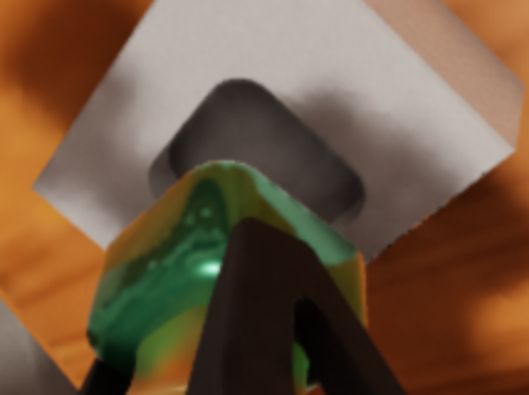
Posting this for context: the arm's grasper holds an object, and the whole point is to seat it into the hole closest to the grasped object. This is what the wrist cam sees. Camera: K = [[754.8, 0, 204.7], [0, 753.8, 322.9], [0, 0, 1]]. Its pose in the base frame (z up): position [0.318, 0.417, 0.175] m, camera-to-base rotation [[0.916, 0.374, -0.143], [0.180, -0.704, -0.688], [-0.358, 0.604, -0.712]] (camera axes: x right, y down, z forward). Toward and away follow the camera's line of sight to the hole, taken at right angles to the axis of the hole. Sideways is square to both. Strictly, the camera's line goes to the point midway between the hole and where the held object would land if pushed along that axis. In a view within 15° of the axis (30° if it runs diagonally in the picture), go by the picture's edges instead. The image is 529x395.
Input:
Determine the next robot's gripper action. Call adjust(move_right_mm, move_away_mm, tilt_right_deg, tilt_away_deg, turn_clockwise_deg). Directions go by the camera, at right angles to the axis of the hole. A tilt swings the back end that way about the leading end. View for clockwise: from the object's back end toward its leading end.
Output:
adjust(-4.0, 5.0, -18, -3, -6)
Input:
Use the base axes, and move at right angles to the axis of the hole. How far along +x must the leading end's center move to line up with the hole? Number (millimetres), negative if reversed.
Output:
-5.2
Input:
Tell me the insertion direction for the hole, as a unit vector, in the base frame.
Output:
[0.00, 0.00, -1.00]
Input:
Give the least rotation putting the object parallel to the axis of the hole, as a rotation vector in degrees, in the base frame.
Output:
[-8, -17, 0]
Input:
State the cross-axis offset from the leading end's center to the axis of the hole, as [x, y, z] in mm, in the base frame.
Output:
[-5.2, -3.9, 0.0]
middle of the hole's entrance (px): [251, 190]
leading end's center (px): [232, 256]
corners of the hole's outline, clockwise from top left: [235, 59], [383, 197], [263, 296], [134, 184]
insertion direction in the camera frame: [0.36, -0.60, 0.71]
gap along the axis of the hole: 29.5 mm
